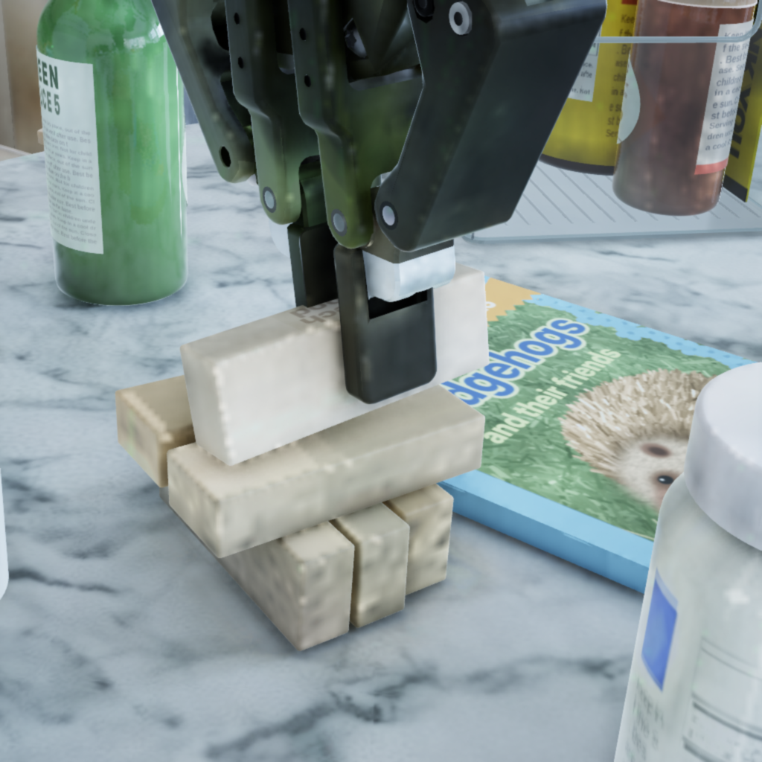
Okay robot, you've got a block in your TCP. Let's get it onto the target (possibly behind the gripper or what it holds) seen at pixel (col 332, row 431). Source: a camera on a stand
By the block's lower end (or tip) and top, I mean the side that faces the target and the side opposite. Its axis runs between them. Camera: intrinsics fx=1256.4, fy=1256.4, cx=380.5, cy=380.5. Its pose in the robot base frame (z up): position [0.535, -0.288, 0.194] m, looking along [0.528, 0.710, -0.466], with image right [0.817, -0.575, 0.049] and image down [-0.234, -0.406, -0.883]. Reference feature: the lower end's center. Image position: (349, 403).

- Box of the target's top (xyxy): [162, 373, 489, 503]
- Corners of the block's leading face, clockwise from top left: (195, 444), (451, 348), (490, 365), (228, 468)
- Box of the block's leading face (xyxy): [195, 348, 490, 468]
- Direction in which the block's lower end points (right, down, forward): [0.08, 0.90, 0.42]
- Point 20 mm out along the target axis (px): (334, 356)
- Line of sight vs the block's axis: 64 degrees
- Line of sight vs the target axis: 60 degrees
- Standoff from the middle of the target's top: 6.7 mm
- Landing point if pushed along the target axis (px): (348, 427)
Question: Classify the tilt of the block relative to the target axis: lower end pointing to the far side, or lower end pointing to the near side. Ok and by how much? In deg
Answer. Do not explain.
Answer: 3 degrees to the near side
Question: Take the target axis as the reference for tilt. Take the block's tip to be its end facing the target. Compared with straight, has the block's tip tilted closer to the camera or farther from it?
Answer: Closer to the camera.
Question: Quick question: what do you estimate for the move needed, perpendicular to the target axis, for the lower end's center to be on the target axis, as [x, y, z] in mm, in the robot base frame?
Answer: [-4.5, 0.4, 0.0]
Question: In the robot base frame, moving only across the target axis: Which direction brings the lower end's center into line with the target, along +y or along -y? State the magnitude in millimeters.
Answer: 0.4 mm +y
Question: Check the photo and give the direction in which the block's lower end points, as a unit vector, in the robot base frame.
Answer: [0.08, -0.11, -0.99]
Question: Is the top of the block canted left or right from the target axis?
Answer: Left
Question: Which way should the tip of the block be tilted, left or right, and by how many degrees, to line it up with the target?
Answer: Left, 7 degrees
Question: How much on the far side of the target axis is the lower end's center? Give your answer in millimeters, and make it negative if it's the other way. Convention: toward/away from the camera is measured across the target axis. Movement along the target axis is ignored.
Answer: 2.2
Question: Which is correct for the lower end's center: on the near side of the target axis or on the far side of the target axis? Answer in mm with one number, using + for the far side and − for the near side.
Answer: 2.2
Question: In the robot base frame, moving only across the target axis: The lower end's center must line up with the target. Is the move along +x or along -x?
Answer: -x
